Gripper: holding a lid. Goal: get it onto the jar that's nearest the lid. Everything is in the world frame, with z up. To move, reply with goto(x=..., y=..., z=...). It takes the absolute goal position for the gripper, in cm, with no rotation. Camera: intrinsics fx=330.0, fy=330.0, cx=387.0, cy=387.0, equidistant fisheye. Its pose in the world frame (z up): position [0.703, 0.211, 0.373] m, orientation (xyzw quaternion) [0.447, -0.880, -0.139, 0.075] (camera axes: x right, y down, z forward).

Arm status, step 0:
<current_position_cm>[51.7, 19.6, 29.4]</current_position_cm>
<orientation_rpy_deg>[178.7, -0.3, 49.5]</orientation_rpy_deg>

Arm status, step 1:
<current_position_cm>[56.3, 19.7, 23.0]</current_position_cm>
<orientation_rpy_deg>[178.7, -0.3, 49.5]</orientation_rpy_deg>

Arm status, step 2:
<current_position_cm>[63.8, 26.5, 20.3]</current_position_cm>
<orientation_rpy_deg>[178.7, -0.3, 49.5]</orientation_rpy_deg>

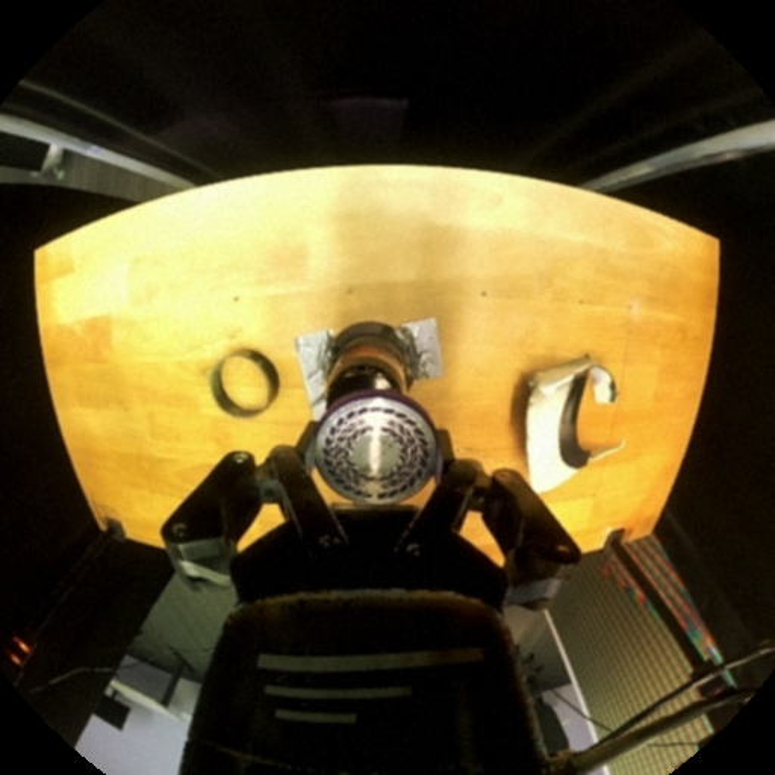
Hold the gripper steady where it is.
goto(x=63.8, y=26.5, z=20.3)

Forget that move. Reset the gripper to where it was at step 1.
goto(x=56.3, y=19.7, z=23.0)
